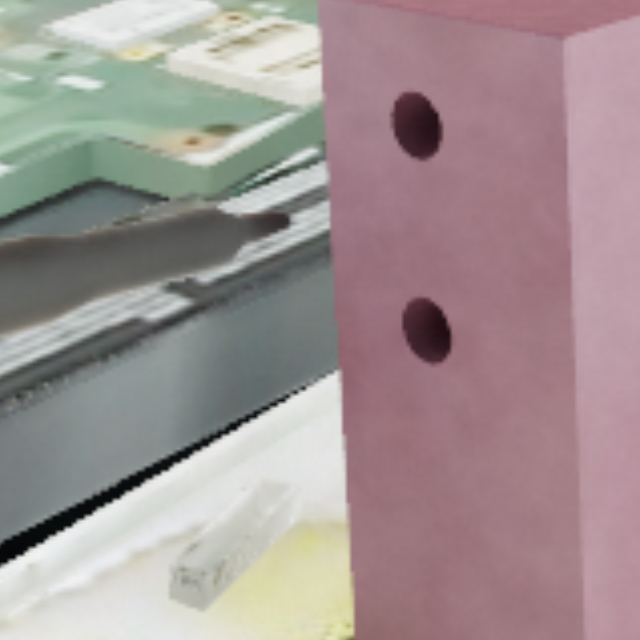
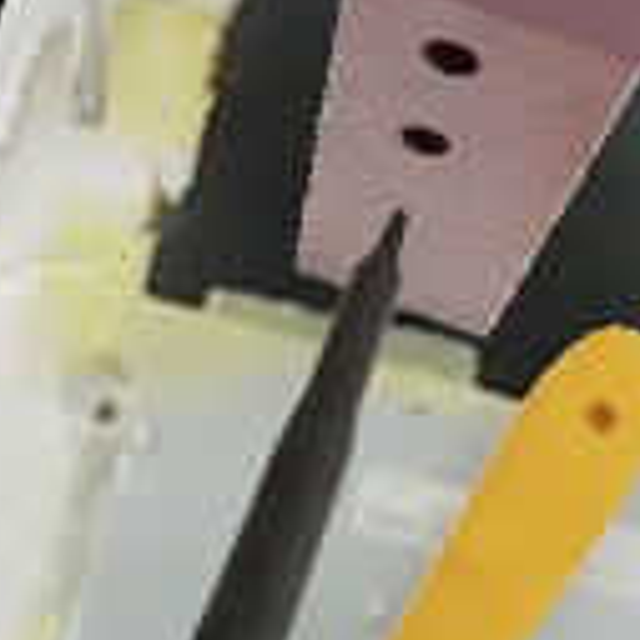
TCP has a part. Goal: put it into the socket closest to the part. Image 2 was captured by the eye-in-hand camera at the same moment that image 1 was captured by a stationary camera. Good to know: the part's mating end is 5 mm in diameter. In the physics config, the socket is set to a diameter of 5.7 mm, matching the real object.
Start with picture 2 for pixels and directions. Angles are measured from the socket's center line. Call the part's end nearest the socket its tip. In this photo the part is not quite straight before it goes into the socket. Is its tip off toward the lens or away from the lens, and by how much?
Away from the lens, 4°
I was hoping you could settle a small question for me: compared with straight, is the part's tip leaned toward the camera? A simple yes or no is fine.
No
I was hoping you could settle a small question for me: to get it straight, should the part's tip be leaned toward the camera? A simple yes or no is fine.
Yes
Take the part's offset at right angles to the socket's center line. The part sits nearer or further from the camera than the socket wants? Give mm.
Further, 4.0 mm.
